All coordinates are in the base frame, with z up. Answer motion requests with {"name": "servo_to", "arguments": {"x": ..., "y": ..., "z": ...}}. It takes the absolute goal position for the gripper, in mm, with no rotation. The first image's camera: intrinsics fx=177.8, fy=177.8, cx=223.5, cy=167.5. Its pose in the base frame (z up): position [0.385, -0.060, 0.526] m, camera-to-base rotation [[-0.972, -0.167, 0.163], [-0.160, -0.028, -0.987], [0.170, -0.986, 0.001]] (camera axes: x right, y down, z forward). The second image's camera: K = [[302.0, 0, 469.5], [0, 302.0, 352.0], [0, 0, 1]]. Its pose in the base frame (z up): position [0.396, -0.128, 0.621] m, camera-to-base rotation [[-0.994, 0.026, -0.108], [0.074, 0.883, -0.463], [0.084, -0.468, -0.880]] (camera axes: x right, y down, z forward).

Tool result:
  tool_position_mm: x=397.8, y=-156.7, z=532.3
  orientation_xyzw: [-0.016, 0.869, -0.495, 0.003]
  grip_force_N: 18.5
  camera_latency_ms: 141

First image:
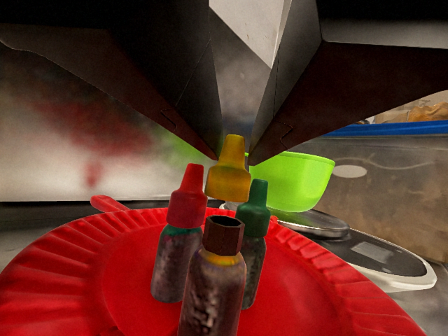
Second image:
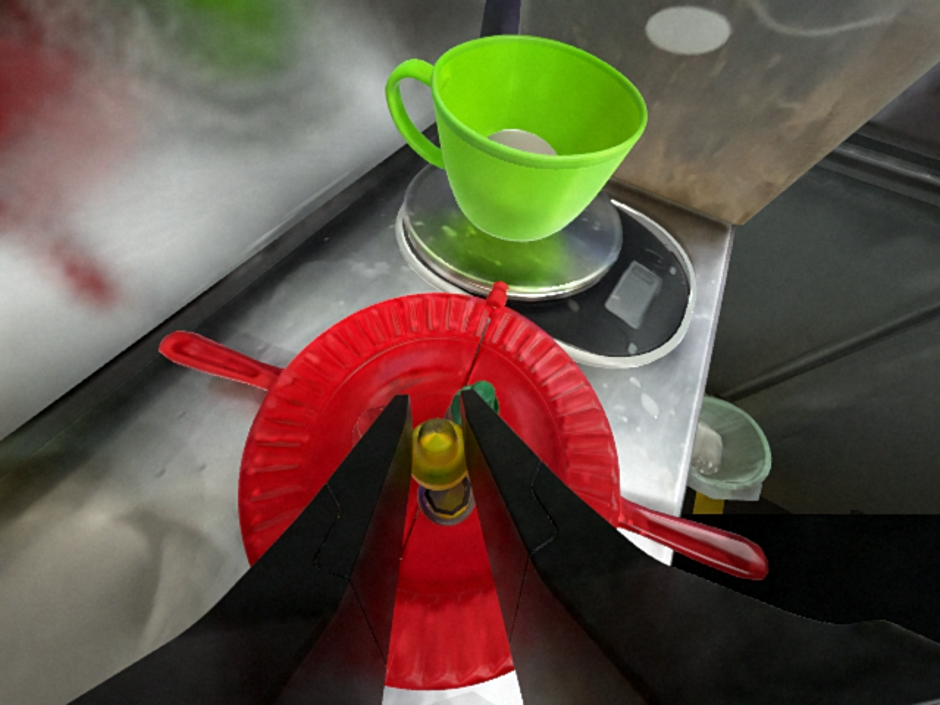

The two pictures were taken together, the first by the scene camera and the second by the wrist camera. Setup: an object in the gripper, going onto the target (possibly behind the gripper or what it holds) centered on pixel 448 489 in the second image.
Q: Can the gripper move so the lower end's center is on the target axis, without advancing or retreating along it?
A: {"name": "servo_to", "arguments": {"x": 395.0, "y": -147.2, "z": 532.3}}
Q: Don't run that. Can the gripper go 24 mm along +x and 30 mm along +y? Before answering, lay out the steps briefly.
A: Now at x=397.8, y=-156.7, z=532.3
Move by x=24.0, y=30.0, z=0.0
x: 397.8 + 24.0 = 421.8
y: -156.7 + 30.0 = -126.7
z: 532.3 + 0.0 = 532.3
Answer: {"name": "servo_to", "arguments": {"x": 421.8, "y": -126.7, "z": 532.3}}
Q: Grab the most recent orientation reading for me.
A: [-0.016, 0.869, -0.495, 0.003]
